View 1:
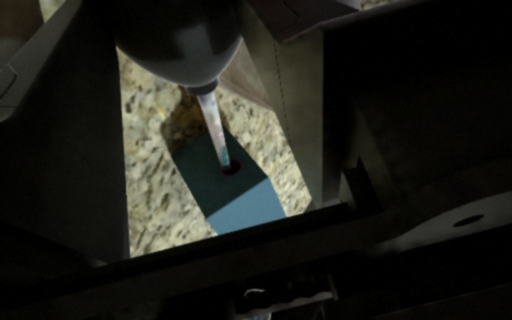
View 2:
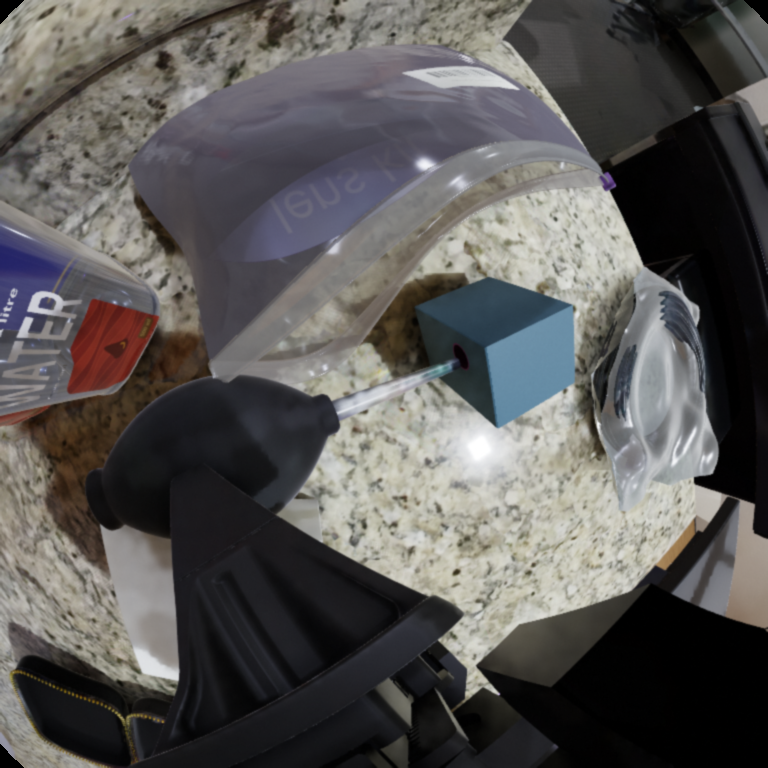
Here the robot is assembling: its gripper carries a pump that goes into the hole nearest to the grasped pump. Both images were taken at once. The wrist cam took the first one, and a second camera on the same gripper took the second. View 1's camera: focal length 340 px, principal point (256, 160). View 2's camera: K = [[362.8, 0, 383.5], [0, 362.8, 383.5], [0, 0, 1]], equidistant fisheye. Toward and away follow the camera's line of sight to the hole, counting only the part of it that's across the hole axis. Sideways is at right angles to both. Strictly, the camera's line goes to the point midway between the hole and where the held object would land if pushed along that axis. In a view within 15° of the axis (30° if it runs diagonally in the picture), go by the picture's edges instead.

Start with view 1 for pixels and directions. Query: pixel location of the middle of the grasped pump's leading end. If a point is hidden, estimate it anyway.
(226, 168)
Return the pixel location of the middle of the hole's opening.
(231, 167)
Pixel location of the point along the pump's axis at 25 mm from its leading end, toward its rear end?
(216, 136)
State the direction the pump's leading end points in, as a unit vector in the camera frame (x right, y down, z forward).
[0.12, 0.64, 0.75]
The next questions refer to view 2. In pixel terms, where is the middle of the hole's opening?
(460, 356)
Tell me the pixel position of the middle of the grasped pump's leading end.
(459, 362)
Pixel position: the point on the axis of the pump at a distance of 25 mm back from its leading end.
(406, 383)
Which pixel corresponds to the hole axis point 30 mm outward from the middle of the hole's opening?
(394, 388)
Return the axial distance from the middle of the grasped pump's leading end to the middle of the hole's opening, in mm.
0.9 mm
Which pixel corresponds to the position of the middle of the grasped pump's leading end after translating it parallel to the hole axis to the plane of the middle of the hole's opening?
(461, 361)
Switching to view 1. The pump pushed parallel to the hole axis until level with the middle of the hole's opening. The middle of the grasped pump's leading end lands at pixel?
(227, 169)
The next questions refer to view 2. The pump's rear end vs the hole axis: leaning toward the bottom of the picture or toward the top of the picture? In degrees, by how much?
Up, 3°
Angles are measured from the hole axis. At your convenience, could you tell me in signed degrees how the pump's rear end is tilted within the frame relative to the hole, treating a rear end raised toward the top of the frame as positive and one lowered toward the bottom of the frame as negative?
+3°
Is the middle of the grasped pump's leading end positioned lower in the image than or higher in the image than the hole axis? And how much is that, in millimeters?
Lower, 1.6 mm
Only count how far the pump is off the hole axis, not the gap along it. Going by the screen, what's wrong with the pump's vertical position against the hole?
It's low
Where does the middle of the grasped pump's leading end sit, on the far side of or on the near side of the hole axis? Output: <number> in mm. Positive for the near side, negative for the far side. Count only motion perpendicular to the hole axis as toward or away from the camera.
-1.8
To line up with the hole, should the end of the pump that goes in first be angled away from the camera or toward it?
toward
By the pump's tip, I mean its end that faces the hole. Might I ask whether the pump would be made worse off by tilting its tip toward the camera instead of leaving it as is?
No
